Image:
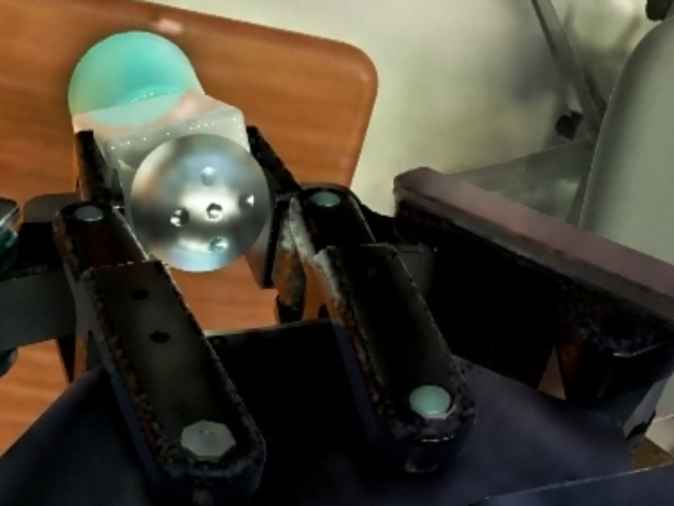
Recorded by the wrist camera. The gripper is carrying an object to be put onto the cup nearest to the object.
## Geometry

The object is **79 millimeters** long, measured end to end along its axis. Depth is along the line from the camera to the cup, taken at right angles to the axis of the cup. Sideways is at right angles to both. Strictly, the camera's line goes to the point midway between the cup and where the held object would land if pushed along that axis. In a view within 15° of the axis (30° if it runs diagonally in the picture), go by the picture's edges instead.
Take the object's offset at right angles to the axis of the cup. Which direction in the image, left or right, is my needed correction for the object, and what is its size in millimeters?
Right, 6 mm
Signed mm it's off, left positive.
6 mm
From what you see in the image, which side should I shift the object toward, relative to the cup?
The right
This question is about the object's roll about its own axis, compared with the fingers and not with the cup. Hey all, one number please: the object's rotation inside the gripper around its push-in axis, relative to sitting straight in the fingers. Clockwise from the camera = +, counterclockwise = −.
-11°
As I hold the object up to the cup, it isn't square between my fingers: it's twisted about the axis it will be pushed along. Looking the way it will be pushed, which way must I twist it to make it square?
Clockwise
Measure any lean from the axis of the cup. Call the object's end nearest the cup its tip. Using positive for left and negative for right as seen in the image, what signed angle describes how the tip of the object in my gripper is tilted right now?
6°
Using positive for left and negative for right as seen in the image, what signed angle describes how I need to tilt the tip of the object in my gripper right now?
-6°
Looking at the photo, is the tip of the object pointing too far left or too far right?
It's pointing too far left.
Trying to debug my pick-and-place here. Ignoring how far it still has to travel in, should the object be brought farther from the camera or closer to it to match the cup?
Farther
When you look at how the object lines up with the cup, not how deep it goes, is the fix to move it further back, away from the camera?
Yes
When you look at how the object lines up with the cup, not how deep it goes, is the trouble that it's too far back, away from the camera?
No
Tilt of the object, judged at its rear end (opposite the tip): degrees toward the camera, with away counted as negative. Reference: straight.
12°
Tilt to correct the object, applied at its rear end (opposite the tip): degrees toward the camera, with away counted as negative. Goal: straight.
-12°
